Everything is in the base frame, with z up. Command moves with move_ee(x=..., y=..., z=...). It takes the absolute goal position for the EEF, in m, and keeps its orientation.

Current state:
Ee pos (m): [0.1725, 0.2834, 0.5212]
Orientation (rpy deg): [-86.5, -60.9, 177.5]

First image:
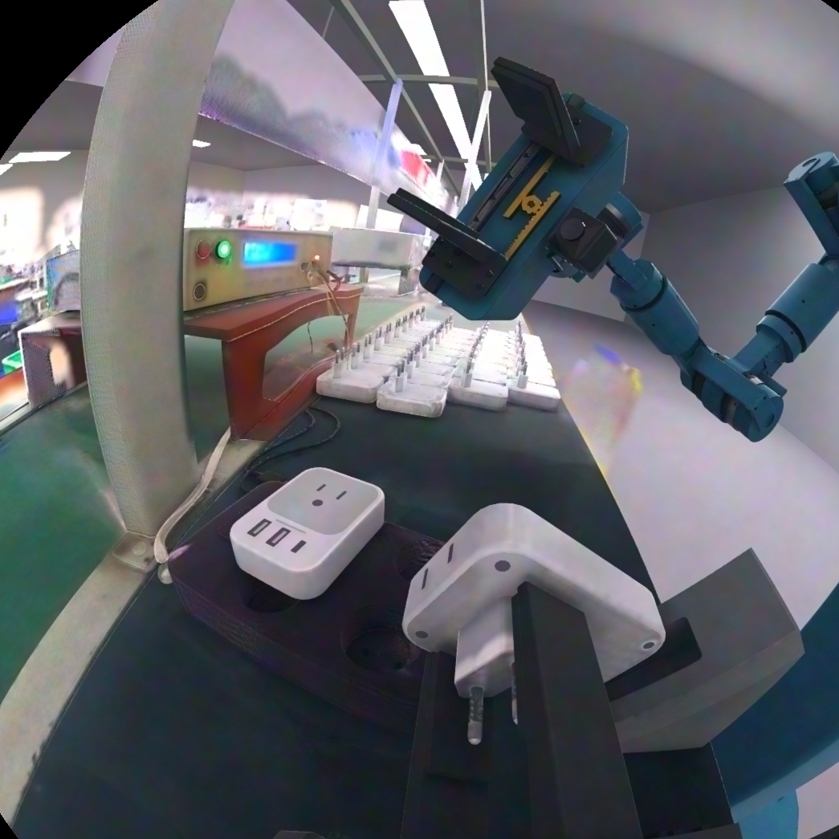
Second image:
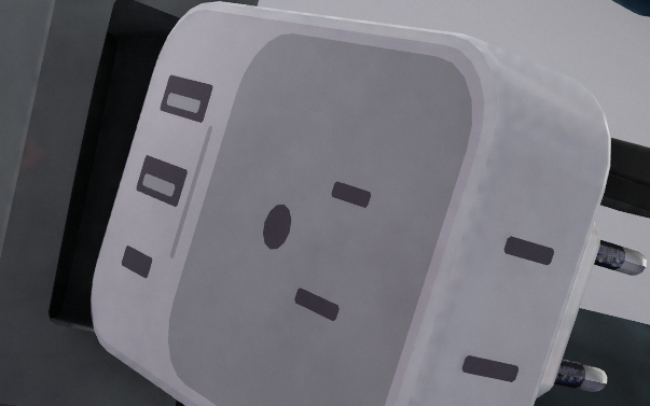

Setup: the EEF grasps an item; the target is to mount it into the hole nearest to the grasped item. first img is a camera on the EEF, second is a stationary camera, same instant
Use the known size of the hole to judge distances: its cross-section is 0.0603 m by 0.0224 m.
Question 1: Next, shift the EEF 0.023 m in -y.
move_ee(x=0.1725, y=0.2604, z=0.5212)
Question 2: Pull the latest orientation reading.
[-86.5, -60.9, 177.5]
